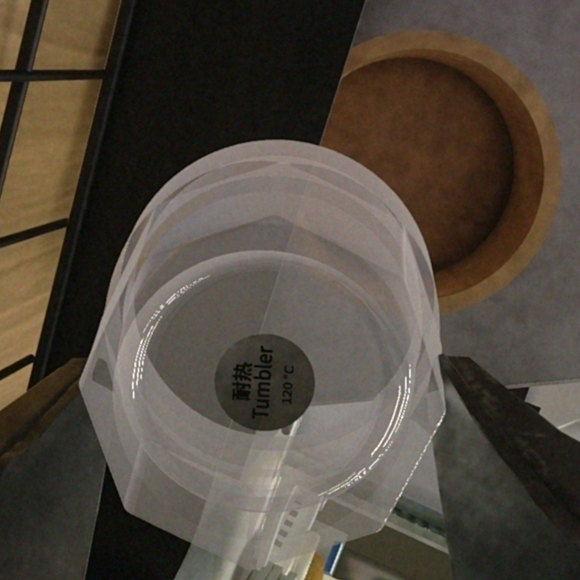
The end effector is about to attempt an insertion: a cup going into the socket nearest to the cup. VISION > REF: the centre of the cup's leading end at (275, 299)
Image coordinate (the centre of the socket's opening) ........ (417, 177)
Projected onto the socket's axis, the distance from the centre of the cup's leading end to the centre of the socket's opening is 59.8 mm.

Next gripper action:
Shift the cup 34.9 mm right and 21.1 mm up in the image. Then guide it straight in.
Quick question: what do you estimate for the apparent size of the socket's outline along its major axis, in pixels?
255 px
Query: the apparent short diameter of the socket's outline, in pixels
247 px
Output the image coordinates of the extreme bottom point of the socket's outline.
(414, 300)
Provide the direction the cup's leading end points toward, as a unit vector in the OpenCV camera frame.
[0.02, -0.16, 0.99]
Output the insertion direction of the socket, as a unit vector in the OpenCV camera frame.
[0.03, -0.17, 0.98]
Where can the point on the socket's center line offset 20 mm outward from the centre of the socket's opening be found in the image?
(427, 182)
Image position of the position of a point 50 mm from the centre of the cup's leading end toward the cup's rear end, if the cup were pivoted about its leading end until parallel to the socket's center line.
(265, 360)
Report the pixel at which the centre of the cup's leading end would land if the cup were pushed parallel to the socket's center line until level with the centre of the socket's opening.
(283, 257)
